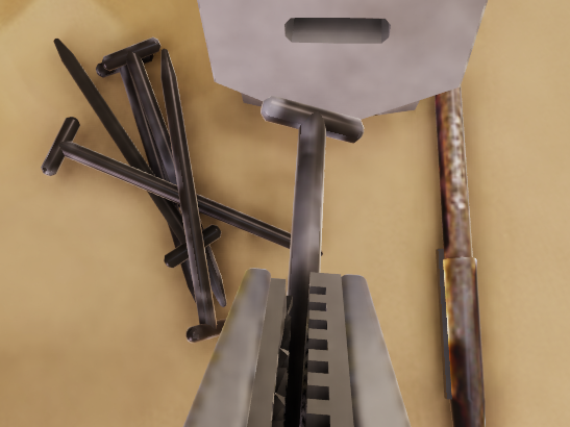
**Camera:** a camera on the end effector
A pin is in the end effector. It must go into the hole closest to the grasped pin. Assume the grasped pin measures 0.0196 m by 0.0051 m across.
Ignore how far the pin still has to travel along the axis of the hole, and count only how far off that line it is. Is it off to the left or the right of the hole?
left
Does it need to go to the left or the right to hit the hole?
right
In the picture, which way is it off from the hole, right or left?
left
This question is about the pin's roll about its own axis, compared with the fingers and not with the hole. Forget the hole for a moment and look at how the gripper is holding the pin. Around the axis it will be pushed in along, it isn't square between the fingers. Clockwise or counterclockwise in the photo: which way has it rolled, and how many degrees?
clockwise, 18 degrees
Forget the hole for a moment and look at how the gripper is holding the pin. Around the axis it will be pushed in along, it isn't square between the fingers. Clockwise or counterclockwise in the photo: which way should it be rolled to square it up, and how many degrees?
counterclockwise, 18 degrees
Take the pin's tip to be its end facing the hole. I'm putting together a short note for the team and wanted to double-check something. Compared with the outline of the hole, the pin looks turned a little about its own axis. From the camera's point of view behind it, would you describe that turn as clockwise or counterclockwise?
Clockwise
